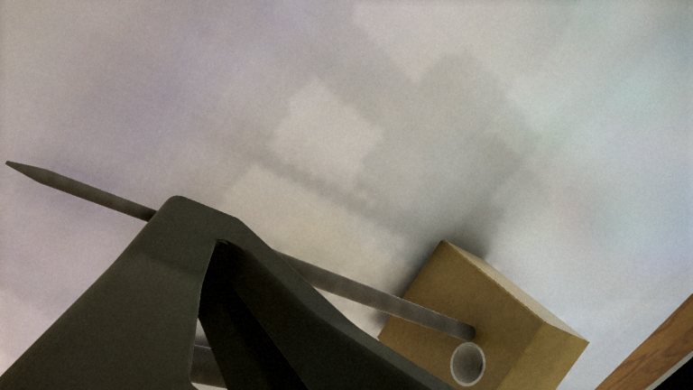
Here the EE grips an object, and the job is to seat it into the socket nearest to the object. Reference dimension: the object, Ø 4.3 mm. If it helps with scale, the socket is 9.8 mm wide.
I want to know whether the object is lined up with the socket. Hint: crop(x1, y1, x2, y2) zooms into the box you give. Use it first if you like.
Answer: crop(370, 220, 540, 390)
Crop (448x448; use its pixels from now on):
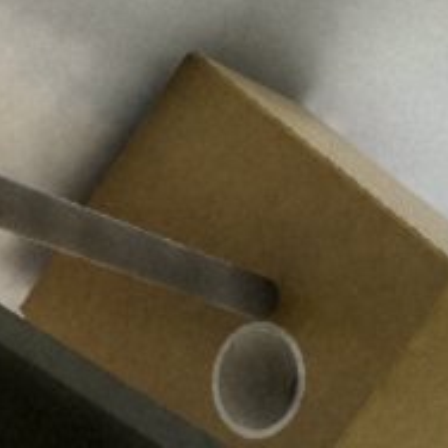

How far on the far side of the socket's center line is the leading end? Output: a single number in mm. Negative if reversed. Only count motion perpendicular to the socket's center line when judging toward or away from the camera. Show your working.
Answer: Leading end at [261, 298], socket at [257, 379]
Gap along the axis ≈ 0.5 mm
Pushed straight in, it lands at [264, 299]
Its miss has a component of 14.2 px farther from the camera
Scale that way ≈ 8.09 px/mm
Offset = 14.2 / 8.09 = 1.8 mm
Final answer: 1.8

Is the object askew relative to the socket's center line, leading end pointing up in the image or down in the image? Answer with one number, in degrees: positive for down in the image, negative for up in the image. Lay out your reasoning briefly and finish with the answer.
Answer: Leading end at [261, 298]
30 mm back along its center line: [58, 223]
If it were straight, that would be at [54, 221]
The difference has a component of 0.9 px down in the image
At about 11.29 px/mm, that's 0.9 / 11.29 = 0.1 mm
Its back end leans asin(0.1 / 30) = 0° that way
Final answer: 0

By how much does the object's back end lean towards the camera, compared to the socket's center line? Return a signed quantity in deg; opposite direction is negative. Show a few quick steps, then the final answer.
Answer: Leading end at [261, 298]
30 mm back along its center line: [58, 223]
If it were straight, that would be at [54, 221]
The difference has a component of 4.0 px closer to the camera
At about 7.55 px/mm, that's 4.0 / 7.55 = 0.5 mm
Its back end leans asin(0.5 / 30) = 1° that way, so its leading end points farther from the camera
Final answer: 1

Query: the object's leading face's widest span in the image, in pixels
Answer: 43 px

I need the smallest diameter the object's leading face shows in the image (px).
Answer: 35 px

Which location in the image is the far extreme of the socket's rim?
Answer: [220, 364]

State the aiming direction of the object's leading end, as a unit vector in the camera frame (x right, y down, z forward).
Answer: [0.74, 0.38, 0.55]
